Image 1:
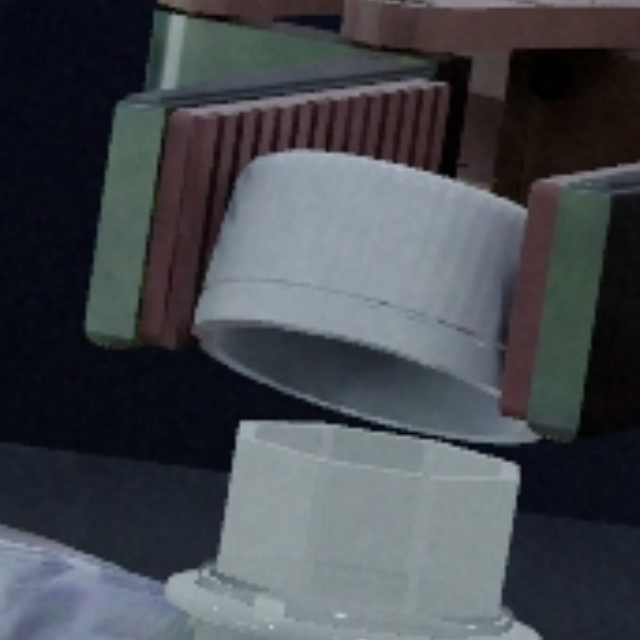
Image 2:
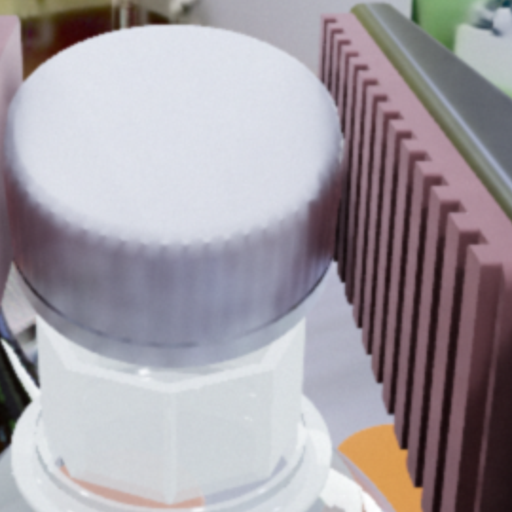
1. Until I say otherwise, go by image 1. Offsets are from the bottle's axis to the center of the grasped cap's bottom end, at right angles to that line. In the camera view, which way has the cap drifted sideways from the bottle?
To the left
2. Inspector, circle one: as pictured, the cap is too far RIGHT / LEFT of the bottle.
Left
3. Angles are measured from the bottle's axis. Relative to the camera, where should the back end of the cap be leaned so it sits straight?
Toward the camera
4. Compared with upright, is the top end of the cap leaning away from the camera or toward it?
away
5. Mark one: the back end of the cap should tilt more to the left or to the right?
left
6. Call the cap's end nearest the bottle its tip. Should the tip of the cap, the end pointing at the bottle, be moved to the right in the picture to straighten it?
Yes
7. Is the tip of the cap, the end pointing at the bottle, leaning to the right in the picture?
No
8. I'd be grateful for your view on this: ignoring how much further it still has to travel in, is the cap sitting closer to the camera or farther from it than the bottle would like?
closer
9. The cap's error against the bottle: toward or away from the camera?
Toward
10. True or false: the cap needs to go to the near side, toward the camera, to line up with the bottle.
False
